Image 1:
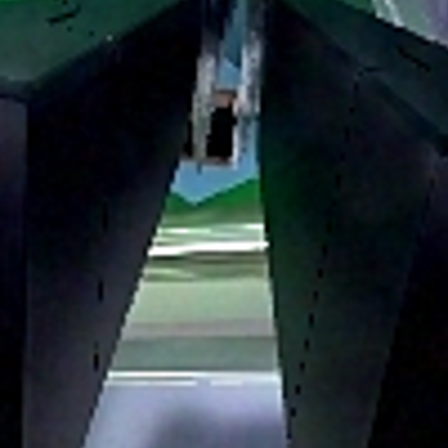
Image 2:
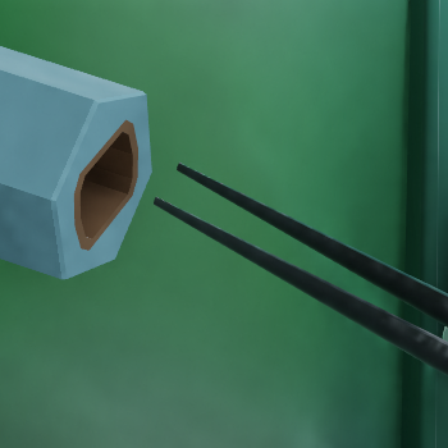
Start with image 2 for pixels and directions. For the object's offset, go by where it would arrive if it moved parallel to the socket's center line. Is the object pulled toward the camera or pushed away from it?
pulled

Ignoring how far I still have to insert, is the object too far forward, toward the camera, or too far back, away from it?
It's too far forward.

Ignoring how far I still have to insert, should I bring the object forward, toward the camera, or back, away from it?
I should bring it back.

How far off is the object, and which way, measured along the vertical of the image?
2.7 mm toward the top

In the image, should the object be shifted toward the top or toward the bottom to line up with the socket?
Toward the bottom

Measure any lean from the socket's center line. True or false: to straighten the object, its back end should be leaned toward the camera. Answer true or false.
true

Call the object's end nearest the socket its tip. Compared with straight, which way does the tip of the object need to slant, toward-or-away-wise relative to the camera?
Away from the camera

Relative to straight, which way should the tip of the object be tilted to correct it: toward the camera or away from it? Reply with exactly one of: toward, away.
away

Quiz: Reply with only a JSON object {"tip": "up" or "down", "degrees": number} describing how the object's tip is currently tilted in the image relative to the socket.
{"tip": "up", "degrees": 10}

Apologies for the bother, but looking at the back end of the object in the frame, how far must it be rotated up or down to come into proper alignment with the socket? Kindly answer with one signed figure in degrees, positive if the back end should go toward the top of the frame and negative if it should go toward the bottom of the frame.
+10°

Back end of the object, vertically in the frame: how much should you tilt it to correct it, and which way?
10°, up
